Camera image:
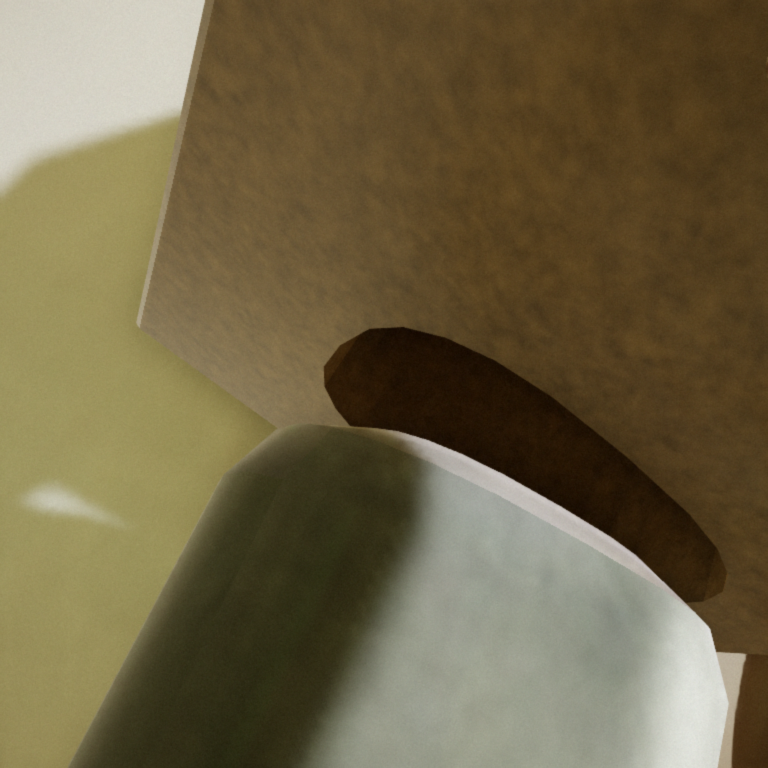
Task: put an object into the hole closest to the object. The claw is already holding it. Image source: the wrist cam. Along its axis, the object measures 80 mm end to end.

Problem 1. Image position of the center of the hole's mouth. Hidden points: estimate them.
[513, 483]

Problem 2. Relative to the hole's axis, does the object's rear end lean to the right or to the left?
right

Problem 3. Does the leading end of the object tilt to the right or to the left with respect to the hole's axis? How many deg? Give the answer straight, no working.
5° left

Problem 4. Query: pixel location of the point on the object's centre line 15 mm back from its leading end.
[436, 680]

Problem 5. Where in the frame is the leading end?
[495, 510]

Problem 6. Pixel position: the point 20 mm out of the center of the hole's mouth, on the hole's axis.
[433, 665]

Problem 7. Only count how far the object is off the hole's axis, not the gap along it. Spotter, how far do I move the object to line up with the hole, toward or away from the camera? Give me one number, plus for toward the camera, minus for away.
-8 mm

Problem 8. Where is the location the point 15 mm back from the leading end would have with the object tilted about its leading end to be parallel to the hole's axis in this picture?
[424, 670]

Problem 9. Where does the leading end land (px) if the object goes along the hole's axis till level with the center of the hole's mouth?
[523, 447]

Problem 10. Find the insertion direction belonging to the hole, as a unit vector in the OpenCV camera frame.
[0.46, -0.74, 0.49]

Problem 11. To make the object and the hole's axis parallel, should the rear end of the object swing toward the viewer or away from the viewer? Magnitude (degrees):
9° toward

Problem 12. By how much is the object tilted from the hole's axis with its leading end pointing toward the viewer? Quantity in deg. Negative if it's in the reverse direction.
+9
